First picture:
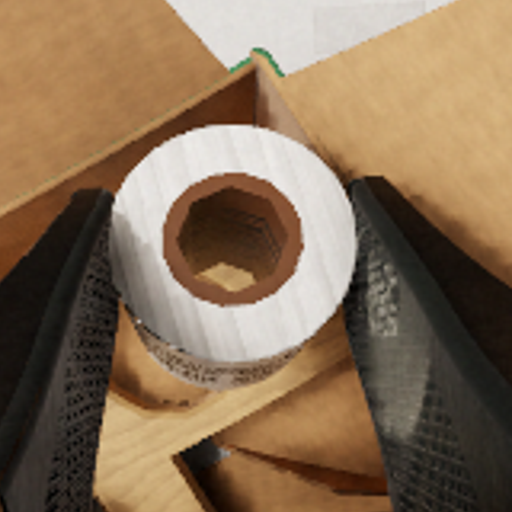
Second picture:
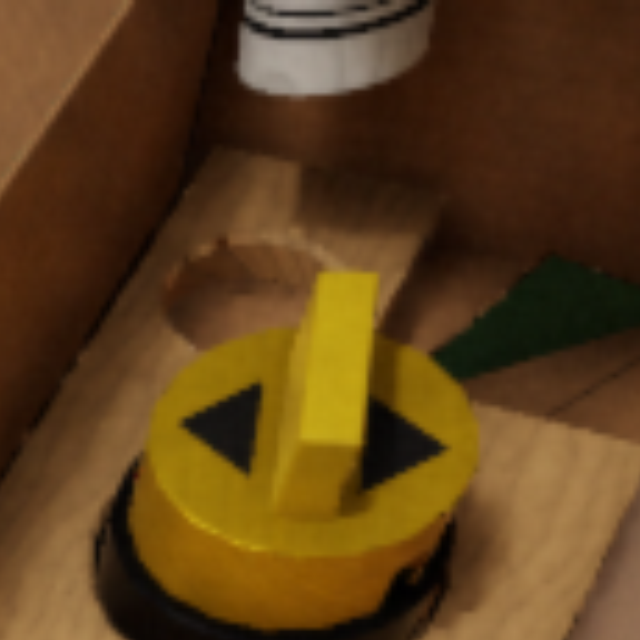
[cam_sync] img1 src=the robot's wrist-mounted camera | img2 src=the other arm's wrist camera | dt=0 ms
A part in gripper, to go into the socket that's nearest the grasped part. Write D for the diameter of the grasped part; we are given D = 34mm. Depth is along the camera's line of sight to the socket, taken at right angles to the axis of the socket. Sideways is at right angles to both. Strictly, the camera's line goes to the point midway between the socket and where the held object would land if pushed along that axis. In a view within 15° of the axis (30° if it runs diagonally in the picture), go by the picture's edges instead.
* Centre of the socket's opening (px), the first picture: (165, 339)
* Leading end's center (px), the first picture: (223, 301)
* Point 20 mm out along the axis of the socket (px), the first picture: (156, 349)
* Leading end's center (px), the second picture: (330, 57)
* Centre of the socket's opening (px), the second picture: (255, 296)
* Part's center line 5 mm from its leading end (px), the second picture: (334, 30)
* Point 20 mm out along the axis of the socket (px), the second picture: (278, 216)
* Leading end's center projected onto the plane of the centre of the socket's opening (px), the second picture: (276, 236)
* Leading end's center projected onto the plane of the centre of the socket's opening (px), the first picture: (227, 291)
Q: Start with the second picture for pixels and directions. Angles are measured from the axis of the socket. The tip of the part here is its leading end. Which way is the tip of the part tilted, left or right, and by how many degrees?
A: Right, 9.0 degrees
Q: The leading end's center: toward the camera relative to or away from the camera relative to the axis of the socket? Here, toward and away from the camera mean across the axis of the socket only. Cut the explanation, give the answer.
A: Away
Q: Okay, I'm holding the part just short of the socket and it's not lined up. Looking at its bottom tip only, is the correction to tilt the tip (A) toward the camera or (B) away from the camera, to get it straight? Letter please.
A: B
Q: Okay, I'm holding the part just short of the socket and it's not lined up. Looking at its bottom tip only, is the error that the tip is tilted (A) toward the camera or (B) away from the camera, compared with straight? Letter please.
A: A
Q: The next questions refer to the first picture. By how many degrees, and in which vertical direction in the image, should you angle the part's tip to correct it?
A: 14.5° up
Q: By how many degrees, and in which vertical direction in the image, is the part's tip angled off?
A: 14.5° down
